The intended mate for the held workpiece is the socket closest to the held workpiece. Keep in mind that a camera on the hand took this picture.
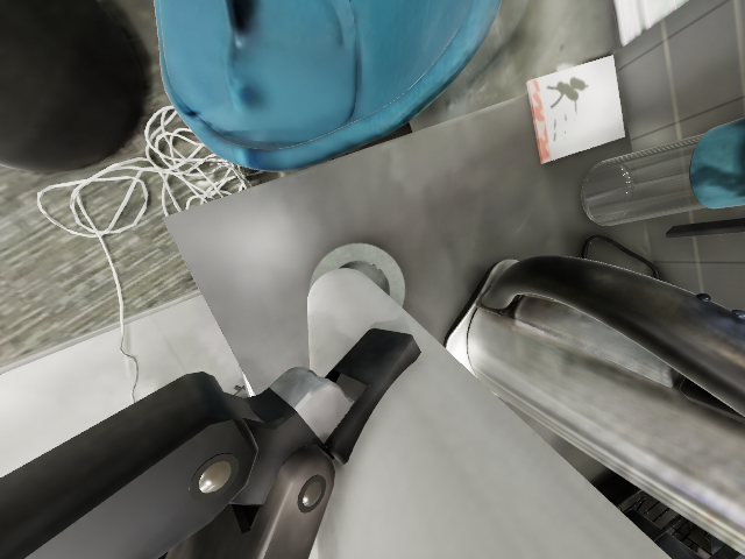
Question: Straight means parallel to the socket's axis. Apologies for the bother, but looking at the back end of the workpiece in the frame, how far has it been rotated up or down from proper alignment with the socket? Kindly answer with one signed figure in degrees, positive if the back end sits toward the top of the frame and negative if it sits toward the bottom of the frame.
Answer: -9°
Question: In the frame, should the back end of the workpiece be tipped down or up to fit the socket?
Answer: up
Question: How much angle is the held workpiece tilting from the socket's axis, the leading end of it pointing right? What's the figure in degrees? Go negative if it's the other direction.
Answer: -4
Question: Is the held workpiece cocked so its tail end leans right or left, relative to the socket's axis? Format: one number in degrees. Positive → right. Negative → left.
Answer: +4
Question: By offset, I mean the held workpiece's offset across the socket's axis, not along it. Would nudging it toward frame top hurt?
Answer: No
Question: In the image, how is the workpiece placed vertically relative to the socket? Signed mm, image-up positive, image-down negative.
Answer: -5.3 mm
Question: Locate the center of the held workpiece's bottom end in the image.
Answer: [343, 302]
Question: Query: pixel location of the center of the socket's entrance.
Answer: [359, 291]
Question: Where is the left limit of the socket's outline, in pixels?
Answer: [327, 292]
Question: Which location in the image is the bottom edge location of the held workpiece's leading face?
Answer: [343, 333]
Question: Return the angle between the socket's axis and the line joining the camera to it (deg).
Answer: 12°
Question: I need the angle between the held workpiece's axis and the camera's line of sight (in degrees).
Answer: 22°
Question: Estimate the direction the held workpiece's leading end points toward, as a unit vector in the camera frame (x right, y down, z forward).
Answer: [-0.28, -0.25, 0.93]
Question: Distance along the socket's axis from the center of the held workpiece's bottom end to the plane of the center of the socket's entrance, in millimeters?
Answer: Unclear from nearly end-on: roughly 5 to 30 mm. A side view would help.
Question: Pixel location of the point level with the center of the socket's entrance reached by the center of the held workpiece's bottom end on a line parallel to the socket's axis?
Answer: [341, 297]
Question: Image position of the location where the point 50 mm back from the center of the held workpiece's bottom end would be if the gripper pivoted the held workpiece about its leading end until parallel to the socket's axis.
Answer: [349, 315]
